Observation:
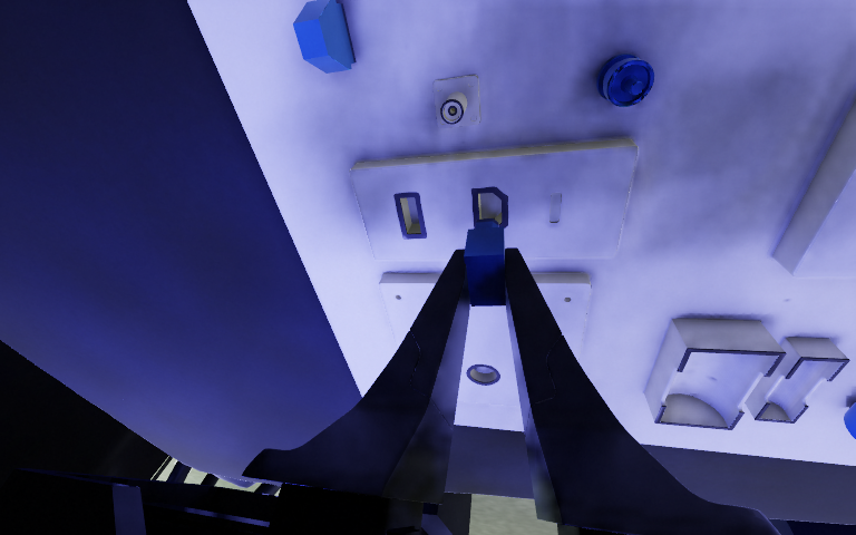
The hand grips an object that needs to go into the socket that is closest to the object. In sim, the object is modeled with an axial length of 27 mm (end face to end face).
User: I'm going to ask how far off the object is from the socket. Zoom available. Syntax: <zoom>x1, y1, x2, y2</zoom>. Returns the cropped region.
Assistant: <zoom>400, 140, 580, 320</zoom>
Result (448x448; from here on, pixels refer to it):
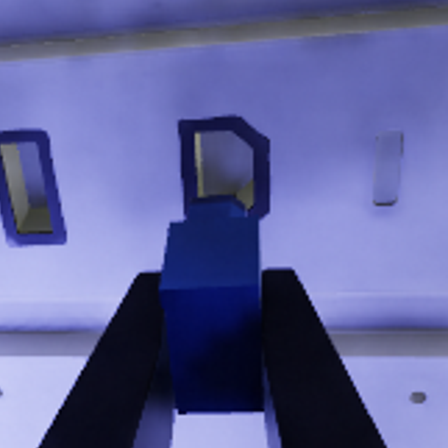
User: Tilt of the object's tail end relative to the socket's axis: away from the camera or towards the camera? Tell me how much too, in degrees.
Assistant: away, 1°
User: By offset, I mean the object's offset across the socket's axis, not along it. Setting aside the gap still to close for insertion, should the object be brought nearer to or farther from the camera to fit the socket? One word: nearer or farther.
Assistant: farther
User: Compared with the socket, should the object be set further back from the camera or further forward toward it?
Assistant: Further back
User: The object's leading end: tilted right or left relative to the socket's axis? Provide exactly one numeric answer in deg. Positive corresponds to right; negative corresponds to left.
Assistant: -1
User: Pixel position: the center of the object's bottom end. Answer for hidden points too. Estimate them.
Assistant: [221, 242]
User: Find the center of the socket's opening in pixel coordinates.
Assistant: [225, 179]
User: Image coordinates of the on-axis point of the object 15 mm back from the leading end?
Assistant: [218, 300]
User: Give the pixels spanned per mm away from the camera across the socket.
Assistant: 5.1
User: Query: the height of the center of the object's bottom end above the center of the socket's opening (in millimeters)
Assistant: 26.3 mm
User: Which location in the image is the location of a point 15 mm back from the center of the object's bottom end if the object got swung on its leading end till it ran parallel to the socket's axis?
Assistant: [217, 299]
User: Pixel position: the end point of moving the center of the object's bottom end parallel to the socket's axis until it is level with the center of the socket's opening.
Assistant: [228, 164]
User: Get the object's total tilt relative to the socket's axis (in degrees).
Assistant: 1°
